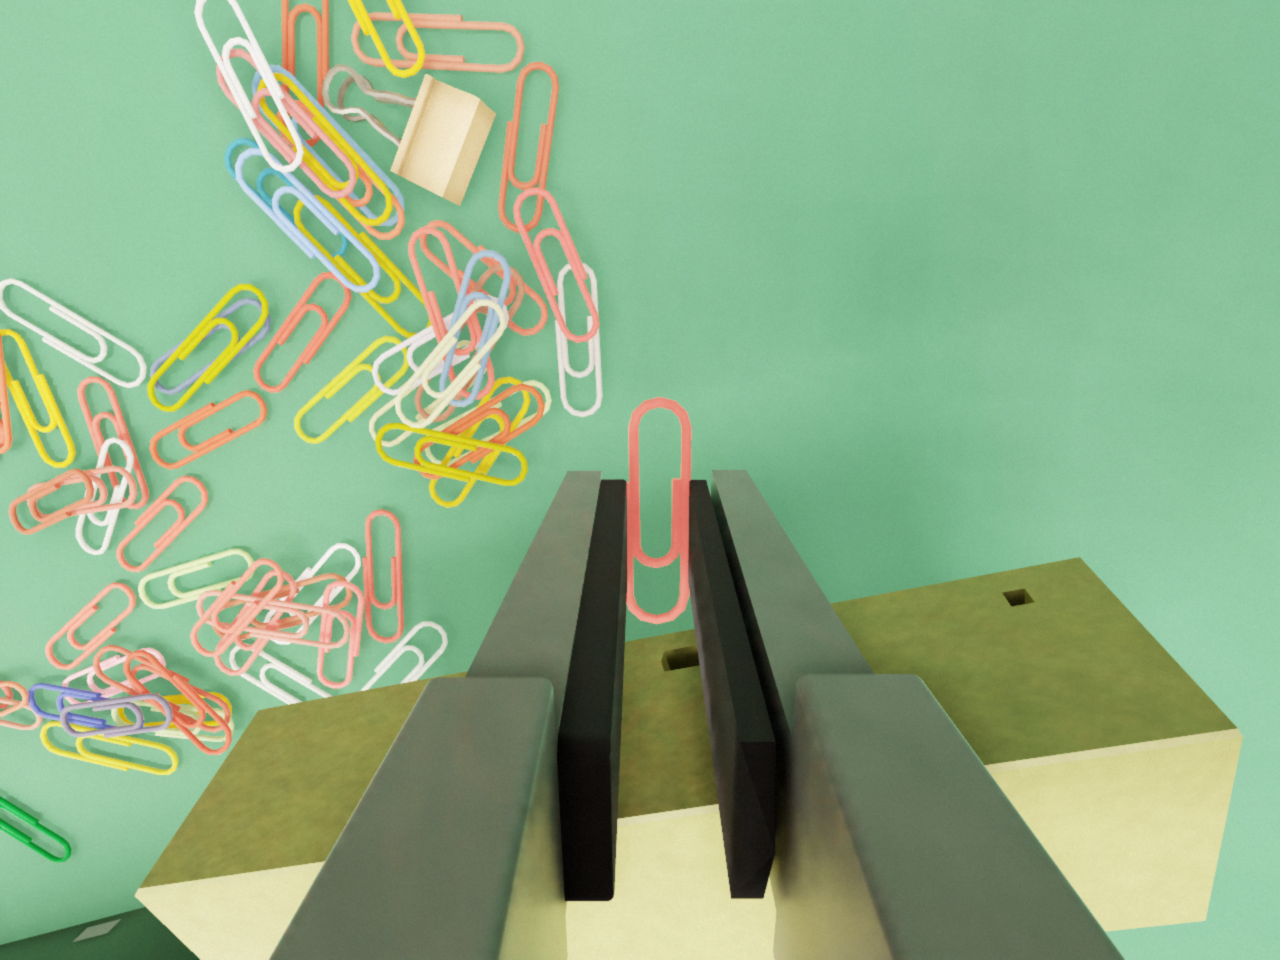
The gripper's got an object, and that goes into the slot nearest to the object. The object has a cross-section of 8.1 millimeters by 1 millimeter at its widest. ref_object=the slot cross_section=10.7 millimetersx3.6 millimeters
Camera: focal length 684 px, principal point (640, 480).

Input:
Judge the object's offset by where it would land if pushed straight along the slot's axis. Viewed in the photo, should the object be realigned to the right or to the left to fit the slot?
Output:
Right
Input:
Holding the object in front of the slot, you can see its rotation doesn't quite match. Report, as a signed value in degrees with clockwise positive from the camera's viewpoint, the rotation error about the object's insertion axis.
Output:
-3 degrees
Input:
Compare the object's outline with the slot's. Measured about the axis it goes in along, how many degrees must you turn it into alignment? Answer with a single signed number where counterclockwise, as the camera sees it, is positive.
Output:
-3 degrees
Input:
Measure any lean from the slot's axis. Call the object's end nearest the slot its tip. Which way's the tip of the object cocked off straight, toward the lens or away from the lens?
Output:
Toward
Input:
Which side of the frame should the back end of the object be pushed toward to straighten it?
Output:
Left
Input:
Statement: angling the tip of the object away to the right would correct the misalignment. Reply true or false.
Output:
true
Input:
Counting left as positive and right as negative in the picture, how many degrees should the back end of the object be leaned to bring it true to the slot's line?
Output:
16°
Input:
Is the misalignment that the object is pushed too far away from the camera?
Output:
Yes
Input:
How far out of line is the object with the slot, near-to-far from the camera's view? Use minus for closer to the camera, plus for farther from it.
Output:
+0.8 mm
